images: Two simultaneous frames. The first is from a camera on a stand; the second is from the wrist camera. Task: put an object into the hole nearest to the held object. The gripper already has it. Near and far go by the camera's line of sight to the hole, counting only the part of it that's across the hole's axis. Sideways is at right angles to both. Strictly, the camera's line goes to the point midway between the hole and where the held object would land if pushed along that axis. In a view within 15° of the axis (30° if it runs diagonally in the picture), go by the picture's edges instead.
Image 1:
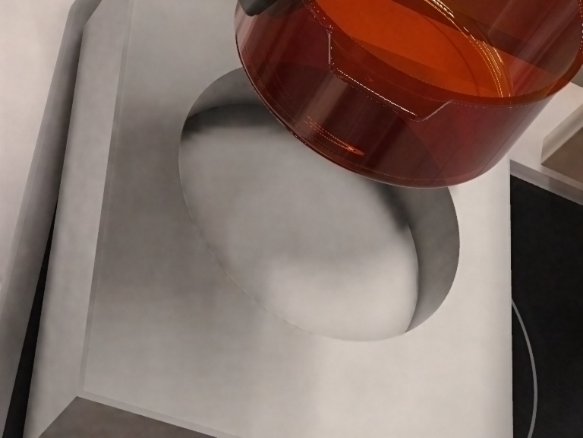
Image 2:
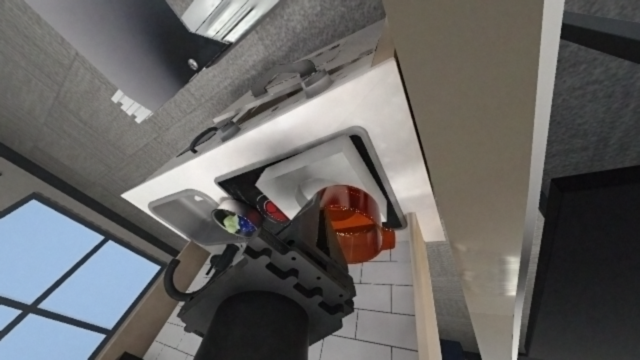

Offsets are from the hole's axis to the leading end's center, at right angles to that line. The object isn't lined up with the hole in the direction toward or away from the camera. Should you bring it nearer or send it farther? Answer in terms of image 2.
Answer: Farther

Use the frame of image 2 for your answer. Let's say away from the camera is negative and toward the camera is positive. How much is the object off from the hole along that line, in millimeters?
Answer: +16 mm

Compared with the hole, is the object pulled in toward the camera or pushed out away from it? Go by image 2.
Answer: Pulled in

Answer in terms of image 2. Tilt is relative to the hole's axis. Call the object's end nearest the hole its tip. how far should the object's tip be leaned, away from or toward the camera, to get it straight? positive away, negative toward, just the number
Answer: -8°

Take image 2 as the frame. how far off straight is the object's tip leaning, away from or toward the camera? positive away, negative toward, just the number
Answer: +8°

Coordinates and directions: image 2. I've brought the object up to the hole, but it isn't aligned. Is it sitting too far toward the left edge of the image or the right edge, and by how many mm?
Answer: The right edge, 24 mm
